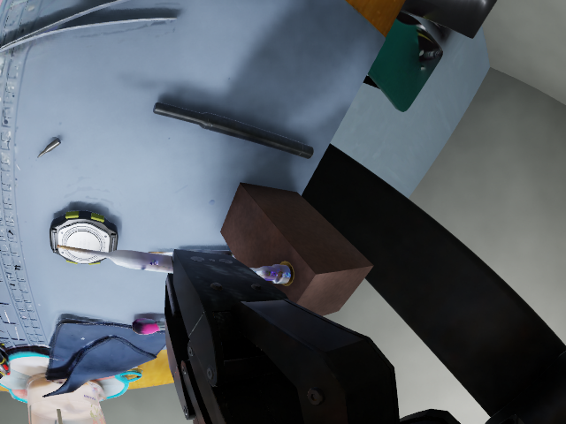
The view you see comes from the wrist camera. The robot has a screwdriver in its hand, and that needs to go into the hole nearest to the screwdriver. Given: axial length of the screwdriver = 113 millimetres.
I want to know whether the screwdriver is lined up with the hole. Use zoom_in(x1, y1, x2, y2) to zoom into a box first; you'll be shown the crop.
zoom_in(220, 230, 320, 330)
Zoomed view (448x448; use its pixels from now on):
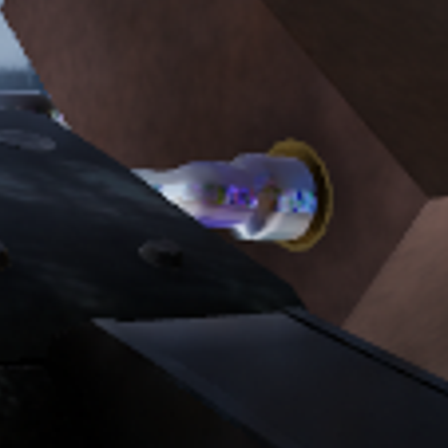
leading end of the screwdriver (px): (288,199)
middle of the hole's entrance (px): (292,195)
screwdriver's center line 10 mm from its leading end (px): (222,195)
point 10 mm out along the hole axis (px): (230,201)
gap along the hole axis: 3 mm
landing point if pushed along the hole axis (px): (303,197)
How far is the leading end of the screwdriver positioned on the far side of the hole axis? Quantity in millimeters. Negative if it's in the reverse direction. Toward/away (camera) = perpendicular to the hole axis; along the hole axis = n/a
-2
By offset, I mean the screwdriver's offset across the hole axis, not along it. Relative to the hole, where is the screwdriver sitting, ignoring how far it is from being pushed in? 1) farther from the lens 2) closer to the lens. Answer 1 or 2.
2
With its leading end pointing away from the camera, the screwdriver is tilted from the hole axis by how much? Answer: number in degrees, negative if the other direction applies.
-1
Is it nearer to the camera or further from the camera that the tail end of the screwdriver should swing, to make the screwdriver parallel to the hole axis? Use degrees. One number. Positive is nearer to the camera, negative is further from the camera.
+1
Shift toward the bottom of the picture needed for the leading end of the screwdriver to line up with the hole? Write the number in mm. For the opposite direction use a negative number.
0
